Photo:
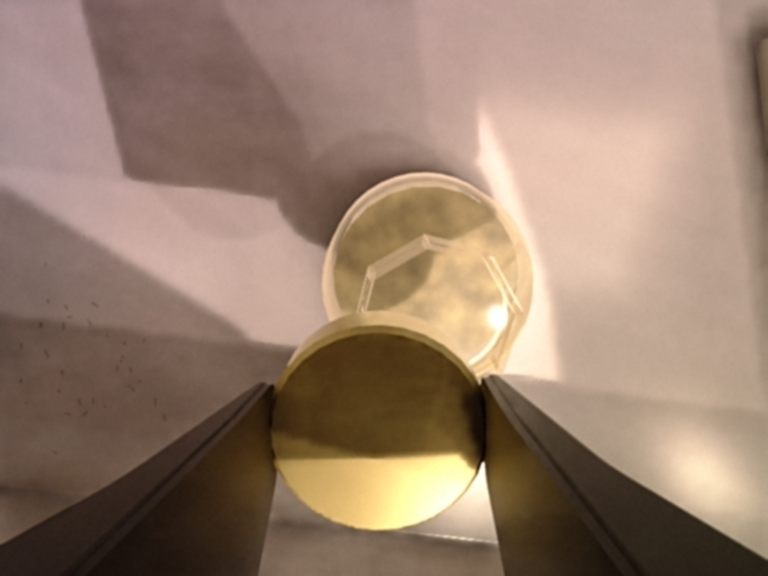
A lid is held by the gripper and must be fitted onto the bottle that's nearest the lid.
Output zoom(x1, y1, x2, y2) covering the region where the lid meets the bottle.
zoom(80, 120, 520, 560)
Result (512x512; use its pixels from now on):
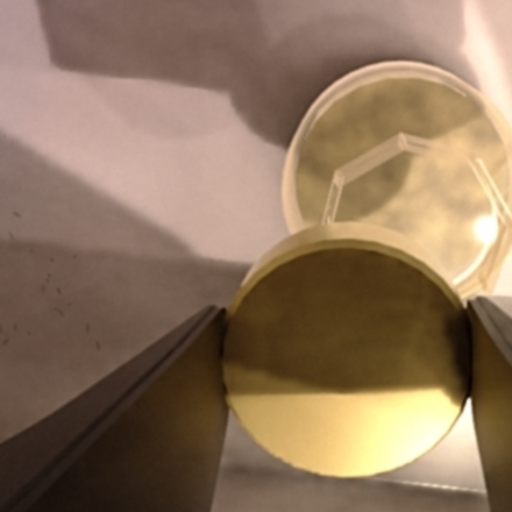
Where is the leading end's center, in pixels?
(348, 335)
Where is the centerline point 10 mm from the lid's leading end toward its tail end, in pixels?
(346, 366)
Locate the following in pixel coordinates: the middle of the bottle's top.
(416, 238)
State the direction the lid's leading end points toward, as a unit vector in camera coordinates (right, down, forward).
[0.02, -0.21, 0.98]
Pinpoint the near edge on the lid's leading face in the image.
(336, 221)
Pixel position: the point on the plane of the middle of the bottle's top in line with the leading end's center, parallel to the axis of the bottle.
(348, 322)
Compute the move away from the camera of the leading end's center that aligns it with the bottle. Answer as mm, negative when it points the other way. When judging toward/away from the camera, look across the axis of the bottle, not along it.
-14
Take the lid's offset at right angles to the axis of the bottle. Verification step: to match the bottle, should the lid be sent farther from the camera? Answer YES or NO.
NO
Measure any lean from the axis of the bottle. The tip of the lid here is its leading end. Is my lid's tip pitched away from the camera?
Yes.
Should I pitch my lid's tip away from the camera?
No.
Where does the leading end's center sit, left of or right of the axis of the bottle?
Left
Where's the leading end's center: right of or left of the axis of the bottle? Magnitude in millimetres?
Left, 12 mm
